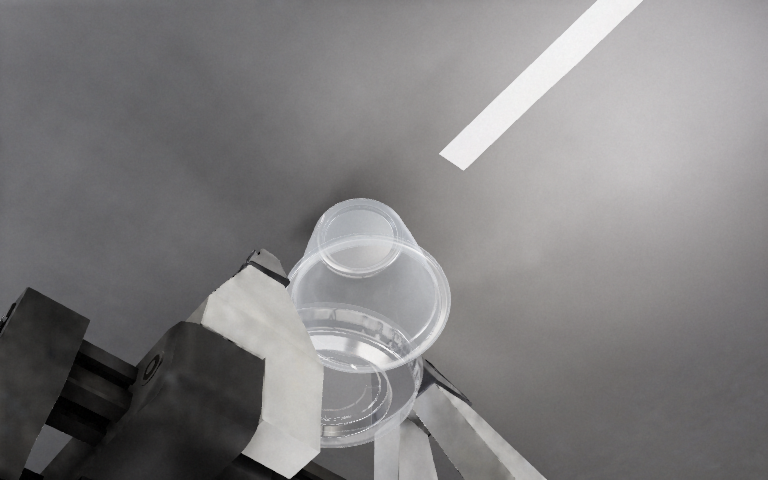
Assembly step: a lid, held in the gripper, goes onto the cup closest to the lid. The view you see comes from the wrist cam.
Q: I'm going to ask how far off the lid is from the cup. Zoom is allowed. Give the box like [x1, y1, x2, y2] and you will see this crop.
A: [140, 70, 550, 480]
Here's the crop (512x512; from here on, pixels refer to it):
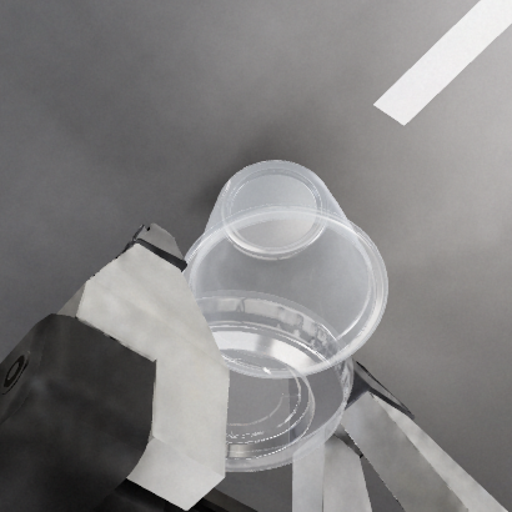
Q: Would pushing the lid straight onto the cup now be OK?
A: Not yet. Swing the lid's rear end 5 degrees right and 6 degrees to the near side, pivoting on its leading end. Move the lid 10 mm right and 11 mm to the near side. Then slide it straight on.
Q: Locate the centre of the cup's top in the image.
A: (282, 299)
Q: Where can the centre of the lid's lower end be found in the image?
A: (235, 376)
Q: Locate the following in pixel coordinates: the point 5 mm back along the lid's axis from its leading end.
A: (234, 395)
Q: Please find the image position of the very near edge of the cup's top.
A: (279, 206)
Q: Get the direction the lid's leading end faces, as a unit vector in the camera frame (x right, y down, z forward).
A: [0.00, -0.61, 0.79]
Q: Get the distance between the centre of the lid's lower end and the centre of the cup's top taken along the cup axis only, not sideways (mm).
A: 10 mm
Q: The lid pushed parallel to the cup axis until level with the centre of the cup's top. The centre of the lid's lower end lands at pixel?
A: (235, 345)
